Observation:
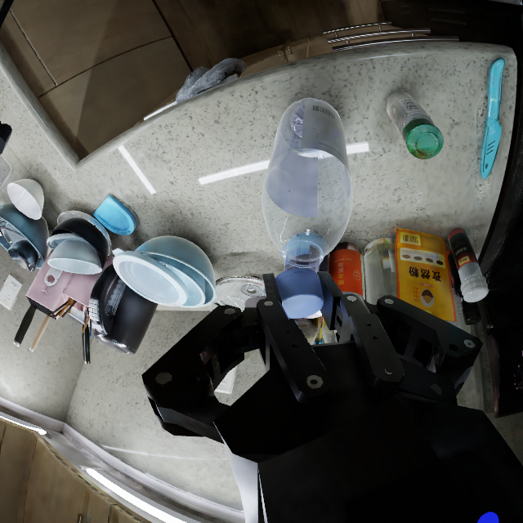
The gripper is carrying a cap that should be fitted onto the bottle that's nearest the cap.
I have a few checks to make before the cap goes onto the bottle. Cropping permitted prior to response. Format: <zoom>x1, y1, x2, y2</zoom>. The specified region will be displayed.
<zoom>240, 220, 340, 320</zoom>
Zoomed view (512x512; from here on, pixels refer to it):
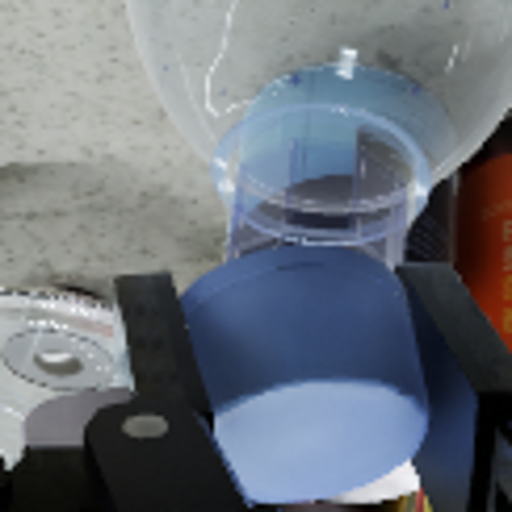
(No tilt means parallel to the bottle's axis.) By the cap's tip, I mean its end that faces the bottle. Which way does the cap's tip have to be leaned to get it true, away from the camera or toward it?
Toward
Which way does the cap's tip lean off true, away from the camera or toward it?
Away
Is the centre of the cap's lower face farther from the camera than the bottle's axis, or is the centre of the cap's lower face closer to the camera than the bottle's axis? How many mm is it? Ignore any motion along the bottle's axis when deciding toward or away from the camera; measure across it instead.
Closer, 5.4 mm
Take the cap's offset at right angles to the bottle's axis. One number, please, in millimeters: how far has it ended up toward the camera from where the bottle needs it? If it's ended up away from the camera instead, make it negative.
+5.4 mm
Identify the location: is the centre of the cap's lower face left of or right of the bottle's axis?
Left
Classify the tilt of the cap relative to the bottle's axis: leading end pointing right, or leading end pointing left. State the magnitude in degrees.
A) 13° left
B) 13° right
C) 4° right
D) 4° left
A
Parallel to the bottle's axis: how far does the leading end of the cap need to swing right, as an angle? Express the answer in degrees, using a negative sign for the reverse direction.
13
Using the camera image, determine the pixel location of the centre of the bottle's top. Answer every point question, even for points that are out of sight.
(311, 281)
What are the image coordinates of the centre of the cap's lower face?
(287, 319)
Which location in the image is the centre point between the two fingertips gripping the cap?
(280, 338)
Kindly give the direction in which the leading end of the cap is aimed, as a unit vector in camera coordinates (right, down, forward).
[-0.05, -0.76, 0.65]
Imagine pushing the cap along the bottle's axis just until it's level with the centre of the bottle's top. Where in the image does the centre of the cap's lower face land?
(294, 256)
